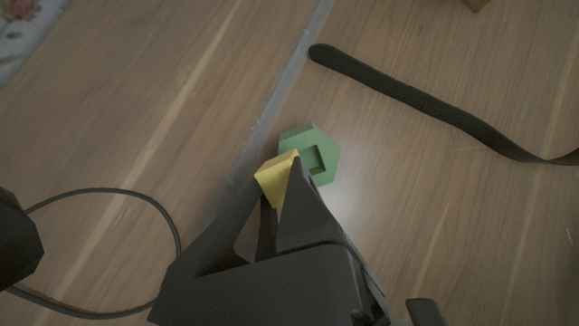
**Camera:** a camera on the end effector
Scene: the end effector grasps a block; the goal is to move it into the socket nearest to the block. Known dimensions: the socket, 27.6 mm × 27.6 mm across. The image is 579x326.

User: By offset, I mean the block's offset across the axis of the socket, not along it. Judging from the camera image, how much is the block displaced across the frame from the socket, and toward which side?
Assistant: 15.7 mm toward the left
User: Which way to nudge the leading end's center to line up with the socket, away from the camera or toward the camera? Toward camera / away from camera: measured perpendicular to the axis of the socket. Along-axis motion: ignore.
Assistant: away
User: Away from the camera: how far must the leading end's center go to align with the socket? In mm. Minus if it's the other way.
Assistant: 8.6
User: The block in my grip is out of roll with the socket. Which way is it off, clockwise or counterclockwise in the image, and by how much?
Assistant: Counterclockwise, by 6°.
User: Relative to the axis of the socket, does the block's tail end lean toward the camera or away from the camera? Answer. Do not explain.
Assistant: toward
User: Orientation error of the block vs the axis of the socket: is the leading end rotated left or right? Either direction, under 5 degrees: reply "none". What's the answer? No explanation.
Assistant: right
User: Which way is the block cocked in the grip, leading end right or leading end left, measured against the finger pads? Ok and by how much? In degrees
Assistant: 0 degrees
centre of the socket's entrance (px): (307, 163)
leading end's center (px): (288, 170)
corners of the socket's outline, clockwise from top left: (287, 154), (316, 144), (326, 170), (298, 180)
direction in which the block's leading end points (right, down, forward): [0.17, -0.32, 0.93]
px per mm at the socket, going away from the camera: 1.0
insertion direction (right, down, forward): [0.02, -0.39, 0.92]
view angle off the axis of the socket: 23 degrees
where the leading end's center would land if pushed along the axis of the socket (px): (288, 155)
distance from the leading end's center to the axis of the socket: 17.9 mm
